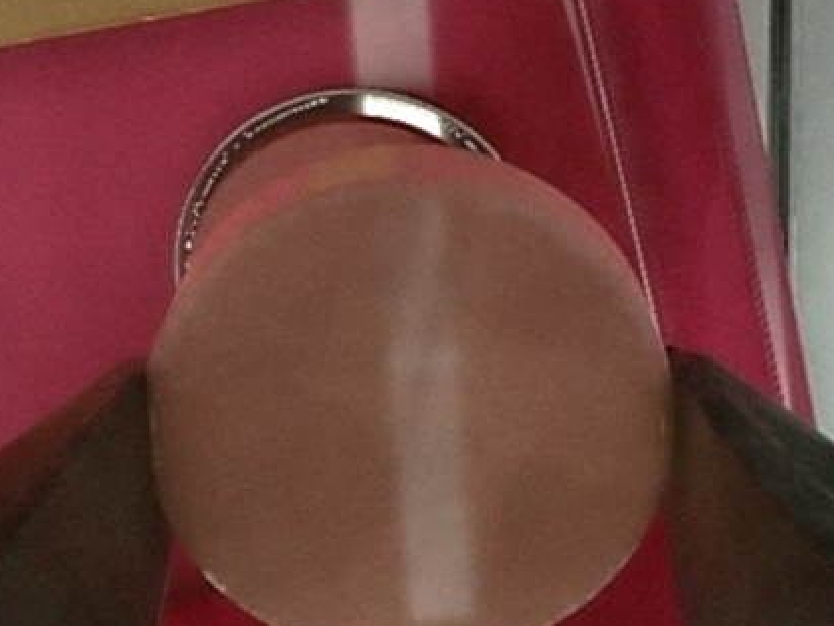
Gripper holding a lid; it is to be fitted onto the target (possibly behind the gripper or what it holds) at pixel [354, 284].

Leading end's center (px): [409, 387]
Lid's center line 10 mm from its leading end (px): [408, 425]
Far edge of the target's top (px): [343, 434]
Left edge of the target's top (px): [187, 271]
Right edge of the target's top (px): [520, 297]
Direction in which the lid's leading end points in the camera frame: [0.02, -0.34, 0.94]
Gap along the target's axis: 47.0 mm
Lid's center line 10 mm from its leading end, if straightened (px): [409, 425]
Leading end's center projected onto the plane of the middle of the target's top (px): [411, 257]
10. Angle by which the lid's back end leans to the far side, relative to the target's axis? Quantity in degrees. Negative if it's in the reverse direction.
0.1
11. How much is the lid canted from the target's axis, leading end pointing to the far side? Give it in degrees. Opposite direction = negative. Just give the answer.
-0.1
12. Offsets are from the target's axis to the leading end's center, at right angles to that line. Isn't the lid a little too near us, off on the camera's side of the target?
Yes
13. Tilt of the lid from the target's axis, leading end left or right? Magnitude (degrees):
Right, 0.4°
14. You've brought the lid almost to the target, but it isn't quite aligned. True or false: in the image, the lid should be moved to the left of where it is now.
True
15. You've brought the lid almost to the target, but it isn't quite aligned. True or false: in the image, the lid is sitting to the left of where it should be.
False
